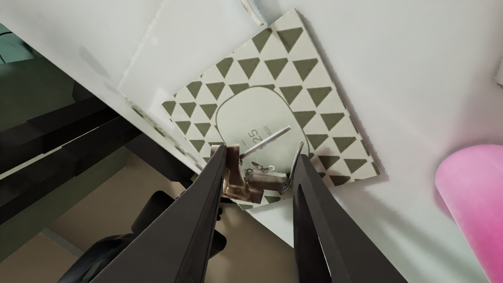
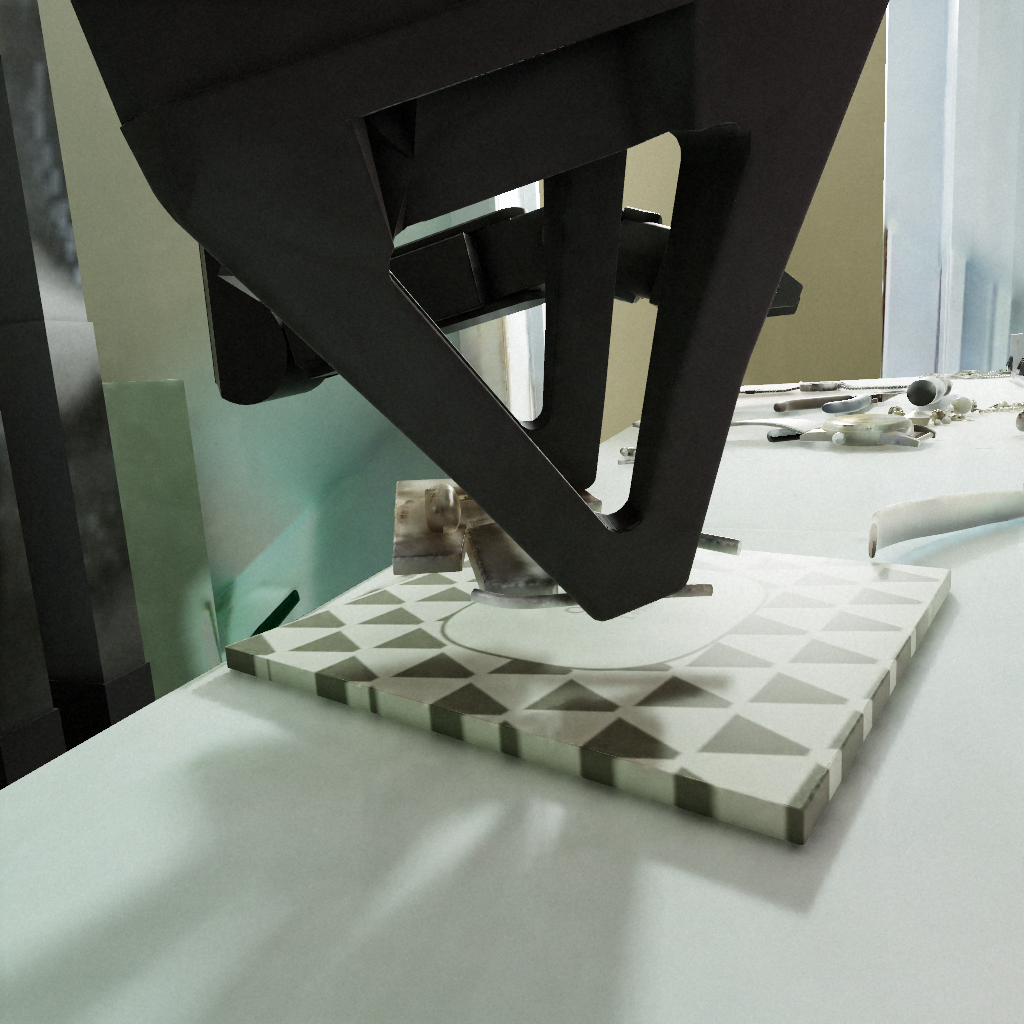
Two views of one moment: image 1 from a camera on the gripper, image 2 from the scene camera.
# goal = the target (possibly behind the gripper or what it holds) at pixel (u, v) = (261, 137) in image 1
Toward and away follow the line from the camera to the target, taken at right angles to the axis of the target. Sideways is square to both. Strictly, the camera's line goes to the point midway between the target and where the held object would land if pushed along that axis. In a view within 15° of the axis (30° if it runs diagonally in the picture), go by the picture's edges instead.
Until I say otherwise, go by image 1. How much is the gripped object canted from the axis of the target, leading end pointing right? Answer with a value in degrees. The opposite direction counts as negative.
-13
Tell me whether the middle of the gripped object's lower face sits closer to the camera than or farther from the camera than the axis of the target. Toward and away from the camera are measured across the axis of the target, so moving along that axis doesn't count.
Farther
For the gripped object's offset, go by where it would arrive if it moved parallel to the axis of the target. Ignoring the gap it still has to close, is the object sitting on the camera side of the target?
No
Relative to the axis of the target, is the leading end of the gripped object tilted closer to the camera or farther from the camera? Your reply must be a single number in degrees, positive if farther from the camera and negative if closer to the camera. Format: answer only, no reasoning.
5
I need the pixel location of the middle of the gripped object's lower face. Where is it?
(252, 168)
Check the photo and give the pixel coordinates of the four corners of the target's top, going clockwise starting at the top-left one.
(158, 105), (296, 2), (380, 175), (241, 212)
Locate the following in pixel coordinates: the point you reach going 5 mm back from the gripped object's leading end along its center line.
(251, 174)
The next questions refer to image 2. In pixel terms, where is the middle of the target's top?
(609, 605)
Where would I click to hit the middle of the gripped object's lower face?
(532, 541)
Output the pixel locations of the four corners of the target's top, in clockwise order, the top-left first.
(212, 646), (539, 530), (963, 568), (803, 811)
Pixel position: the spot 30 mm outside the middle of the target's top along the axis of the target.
(602, 434)
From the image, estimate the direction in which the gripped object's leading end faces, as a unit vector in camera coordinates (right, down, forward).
[-0.02, 0.92, 0.40]
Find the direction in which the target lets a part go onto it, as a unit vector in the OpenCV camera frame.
[0.06, 0.98, 0.18]
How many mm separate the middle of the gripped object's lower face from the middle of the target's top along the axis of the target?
12.9 mm
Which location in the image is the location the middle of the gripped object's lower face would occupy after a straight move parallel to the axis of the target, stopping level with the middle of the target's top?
(536, 614)
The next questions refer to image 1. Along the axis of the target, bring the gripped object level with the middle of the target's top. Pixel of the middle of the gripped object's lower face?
(257, 155)
